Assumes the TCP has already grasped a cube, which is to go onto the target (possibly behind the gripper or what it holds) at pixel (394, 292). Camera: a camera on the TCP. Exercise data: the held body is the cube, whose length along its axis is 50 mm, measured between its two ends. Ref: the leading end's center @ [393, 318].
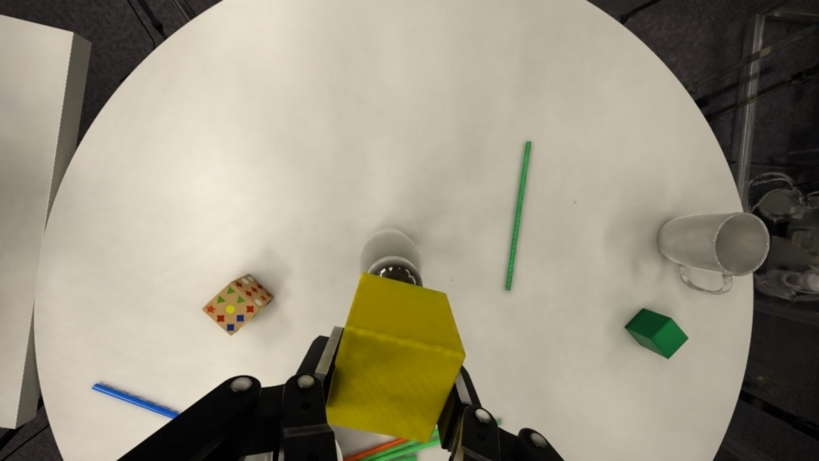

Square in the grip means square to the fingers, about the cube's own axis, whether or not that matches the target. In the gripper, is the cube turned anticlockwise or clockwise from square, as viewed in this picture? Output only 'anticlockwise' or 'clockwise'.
clockwise
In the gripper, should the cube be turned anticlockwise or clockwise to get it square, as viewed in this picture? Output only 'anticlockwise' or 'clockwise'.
anticlockwise
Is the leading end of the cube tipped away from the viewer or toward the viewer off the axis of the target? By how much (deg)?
Toward, 12.8°
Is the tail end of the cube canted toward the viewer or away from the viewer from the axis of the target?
Away
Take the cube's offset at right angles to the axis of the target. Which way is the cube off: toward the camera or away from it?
Away from the camera, 7 mm.
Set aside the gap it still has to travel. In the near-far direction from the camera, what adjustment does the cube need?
Move it nearer the camera.
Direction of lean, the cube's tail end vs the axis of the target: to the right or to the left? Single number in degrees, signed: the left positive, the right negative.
4.9
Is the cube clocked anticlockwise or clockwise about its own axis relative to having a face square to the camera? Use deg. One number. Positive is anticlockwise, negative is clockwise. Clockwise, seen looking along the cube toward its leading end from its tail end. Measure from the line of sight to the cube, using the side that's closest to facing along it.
-13.7
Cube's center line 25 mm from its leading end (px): [392, 347]
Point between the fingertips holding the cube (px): [388, 353]
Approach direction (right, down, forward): [-0.09, -0.05, 0.99]
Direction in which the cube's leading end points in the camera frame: [-0.03, -0.28, 0.96]
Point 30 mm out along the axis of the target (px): [396, 306]
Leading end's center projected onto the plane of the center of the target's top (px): [391, 302]
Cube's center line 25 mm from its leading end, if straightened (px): [395, 337]
